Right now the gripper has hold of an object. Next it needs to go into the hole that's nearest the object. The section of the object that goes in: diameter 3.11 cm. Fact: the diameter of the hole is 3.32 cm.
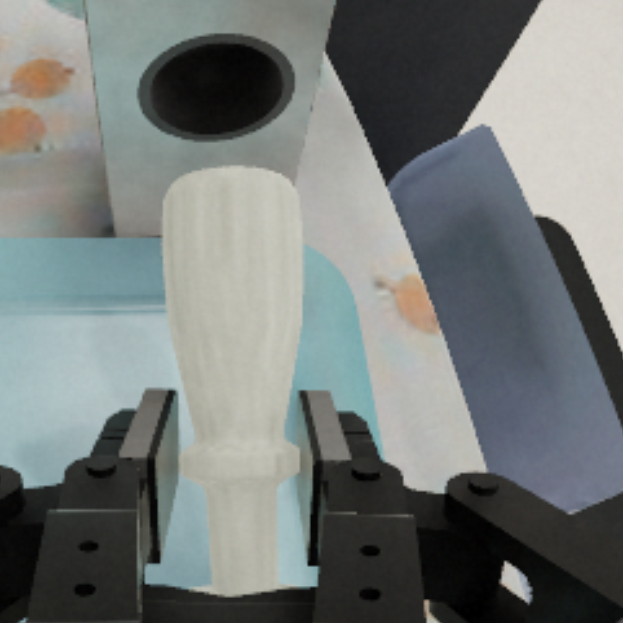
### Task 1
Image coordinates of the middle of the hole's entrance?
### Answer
[217, 91]
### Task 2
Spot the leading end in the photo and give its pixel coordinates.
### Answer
[230, 184]
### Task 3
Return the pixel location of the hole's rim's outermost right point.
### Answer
[283, 82]
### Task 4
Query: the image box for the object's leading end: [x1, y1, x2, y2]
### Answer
[168, 163, 292, 202]
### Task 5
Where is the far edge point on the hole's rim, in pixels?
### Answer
[223, 133]
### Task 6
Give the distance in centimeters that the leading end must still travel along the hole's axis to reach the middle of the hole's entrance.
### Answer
2.9 cm
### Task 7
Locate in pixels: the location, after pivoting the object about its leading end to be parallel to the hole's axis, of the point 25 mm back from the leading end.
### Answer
[245, 282]
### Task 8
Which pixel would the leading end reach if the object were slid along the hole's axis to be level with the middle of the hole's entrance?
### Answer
[217, 92]
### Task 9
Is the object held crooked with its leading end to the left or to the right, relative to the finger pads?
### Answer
left
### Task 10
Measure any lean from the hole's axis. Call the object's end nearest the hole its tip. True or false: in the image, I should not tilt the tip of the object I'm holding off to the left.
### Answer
False
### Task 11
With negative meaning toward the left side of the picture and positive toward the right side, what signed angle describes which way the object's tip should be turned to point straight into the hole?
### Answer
-6°
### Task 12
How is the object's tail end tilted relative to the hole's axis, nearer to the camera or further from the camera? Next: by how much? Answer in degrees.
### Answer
17° further
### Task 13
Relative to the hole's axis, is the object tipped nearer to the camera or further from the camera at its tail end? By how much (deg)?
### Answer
17° further
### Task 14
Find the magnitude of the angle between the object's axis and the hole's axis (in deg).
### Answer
18
